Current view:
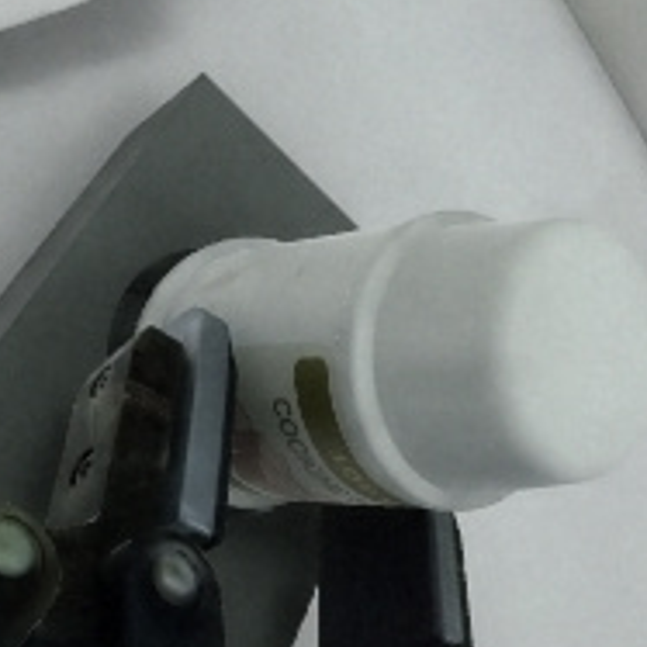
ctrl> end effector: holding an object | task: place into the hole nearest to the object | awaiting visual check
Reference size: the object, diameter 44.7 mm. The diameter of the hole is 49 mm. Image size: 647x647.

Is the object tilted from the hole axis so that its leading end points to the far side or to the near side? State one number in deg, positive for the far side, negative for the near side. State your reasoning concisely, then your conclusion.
If it were straight, the object would be seen about 42° from end-on
It's seen about 32° from end-on
Its tail end leans 42 - 32 = 10° to the near side, so its leading end points to the far side
Answer: 10
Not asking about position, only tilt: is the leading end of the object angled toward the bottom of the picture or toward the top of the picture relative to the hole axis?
Up
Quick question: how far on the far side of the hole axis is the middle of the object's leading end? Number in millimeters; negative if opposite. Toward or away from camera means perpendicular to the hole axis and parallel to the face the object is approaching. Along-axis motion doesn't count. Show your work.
Leading end at (251, 373), hole at (228, 378)
Gap along the axis ≈ 9.9 mm
Pushed straight in, it lands at (215, 387)
Its miss has a component of 15.7 px to the near side
Scale that way ≈ 4.41 px/mm
Offset = 15.7 / 4.41 = 3.6 mm
Answer: -3.6
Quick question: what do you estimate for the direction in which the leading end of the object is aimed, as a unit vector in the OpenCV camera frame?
[-0.53, 0.27, 0.81]
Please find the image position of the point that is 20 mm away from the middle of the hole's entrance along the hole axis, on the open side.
(303, 347)
